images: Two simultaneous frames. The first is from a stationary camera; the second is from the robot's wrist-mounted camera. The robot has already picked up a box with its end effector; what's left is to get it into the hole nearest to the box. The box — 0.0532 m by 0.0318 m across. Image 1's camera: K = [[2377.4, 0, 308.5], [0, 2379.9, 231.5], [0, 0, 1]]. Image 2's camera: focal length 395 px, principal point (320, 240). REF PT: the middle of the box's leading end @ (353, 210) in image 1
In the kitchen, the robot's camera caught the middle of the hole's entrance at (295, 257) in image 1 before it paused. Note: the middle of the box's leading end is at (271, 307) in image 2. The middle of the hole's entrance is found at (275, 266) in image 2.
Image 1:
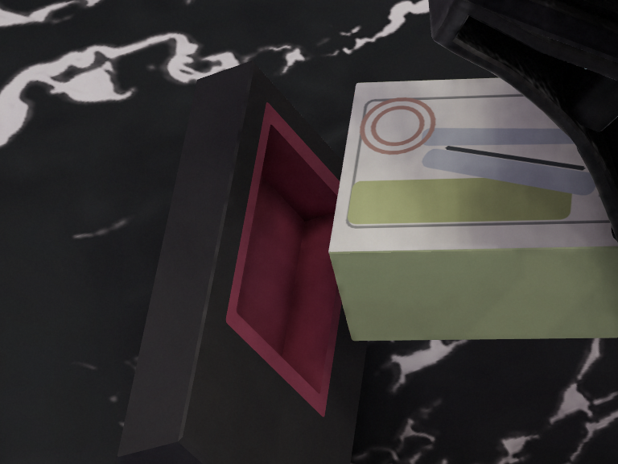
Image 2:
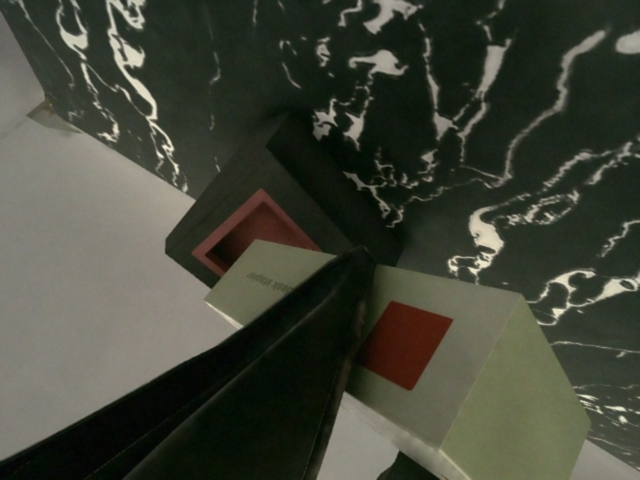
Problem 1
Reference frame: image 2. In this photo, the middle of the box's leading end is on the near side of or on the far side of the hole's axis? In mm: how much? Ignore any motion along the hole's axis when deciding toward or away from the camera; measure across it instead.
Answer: far side, 4.1 mm
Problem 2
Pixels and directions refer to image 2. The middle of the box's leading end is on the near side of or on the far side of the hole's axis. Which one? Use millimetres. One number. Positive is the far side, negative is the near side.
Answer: 4.1
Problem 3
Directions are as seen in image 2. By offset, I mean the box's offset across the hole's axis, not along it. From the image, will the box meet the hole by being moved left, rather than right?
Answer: No
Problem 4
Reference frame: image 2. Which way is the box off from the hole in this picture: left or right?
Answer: left
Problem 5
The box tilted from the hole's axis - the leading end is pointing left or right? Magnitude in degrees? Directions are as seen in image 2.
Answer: left, 21°
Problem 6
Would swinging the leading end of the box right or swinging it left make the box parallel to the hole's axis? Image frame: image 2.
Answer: right
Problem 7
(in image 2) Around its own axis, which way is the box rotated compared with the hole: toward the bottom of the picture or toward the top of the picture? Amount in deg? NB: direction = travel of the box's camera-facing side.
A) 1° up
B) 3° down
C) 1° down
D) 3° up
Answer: D
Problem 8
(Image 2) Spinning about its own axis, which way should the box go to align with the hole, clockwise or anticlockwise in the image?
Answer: It should go anticlockwise.
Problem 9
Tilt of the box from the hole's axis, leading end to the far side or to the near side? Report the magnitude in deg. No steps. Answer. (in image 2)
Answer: far side, 9°
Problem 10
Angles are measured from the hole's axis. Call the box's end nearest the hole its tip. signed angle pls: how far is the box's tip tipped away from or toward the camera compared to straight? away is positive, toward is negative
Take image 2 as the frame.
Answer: +9°
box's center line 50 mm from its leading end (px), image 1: (567, 205)
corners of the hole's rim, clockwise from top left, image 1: (270, 123), (348, 208), (319, 394), (235, 311)
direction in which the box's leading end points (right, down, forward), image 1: [-0.98, 0.02, 0.22]
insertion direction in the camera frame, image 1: [-0.83, 0.25, 0.50]
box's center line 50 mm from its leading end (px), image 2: (344, 342)
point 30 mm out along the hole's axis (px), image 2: (292, 298)
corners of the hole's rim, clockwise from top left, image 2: (203, 255), (263, 199), (337, 275), (286, 322)
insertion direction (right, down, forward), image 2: [-0.33, -0.38, 0.86]
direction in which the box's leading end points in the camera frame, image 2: [-0.57, -0.09, 0.81]
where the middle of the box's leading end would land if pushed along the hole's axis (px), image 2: (261, 281)
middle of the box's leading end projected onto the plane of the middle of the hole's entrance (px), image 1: (271, 235)
